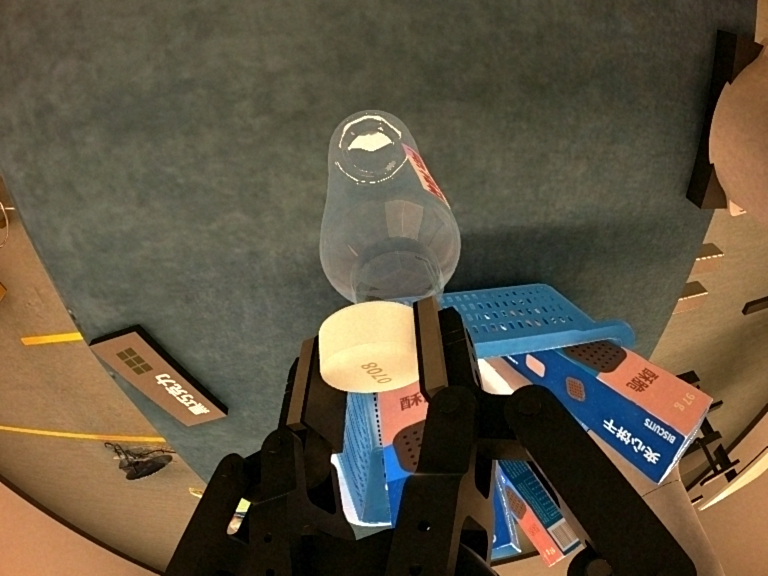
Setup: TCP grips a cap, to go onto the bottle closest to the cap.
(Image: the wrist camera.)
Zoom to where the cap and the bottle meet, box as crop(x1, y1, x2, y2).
crop(290, 180, 530, 420)
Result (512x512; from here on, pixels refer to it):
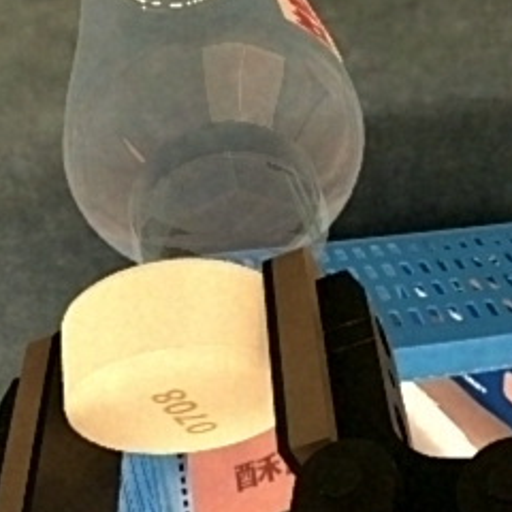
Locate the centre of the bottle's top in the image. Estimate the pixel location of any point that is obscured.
(236, 265)
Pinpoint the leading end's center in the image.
(174, 318)
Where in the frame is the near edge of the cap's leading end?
(161, 256)
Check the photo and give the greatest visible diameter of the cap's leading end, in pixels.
225
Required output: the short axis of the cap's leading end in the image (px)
113
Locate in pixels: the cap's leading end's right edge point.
(286, 302)
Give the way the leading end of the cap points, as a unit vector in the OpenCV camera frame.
[-0.12, -0.81, 0.58]
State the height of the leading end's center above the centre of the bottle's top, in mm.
7.4
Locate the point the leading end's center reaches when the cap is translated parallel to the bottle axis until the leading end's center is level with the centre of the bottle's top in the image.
(171, 287)
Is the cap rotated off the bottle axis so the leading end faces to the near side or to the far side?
near side
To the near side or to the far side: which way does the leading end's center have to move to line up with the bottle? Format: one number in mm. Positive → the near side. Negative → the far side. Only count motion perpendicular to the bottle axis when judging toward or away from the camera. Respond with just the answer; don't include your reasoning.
2.7
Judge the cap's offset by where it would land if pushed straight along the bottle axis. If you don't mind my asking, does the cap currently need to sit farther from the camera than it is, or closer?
closer
